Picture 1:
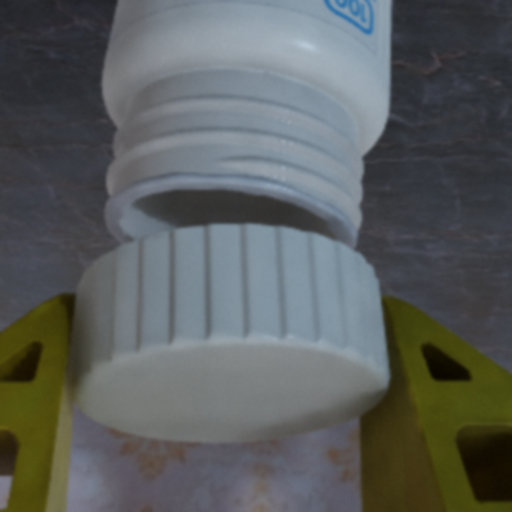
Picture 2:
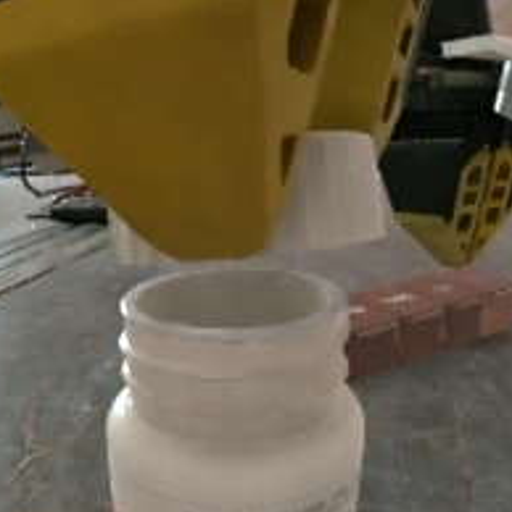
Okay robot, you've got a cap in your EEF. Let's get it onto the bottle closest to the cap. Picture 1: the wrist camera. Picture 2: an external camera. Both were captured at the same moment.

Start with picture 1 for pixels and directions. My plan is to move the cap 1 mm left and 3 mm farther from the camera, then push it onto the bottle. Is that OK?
No. That move goes the wrong way. Tilt the cap's back end 7° left and 7° farther from the camera, pivoting on its leading end. Move the cap 1 mm left and 3 mm closer to the camera. Then guide it straight on.
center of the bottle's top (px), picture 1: [228, 236]
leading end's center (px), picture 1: [228, 295]
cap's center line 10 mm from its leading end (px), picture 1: [230, 365]
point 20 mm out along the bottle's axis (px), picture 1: [212, 378]
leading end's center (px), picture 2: [249, 246]
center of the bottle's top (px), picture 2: [233, 294]
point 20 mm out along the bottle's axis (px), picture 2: [226, 167]
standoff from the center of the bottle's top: 8 mm
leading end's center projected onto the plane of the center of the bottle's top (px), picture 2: [251, 294]
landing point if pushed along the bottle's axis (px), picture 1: [234, 244]

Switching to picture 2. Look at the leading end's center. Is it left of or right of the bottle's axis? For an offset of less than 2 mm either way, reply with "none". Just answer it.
right

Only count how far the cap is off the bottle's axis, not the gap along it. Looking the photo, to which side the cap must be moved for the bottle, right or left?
Left
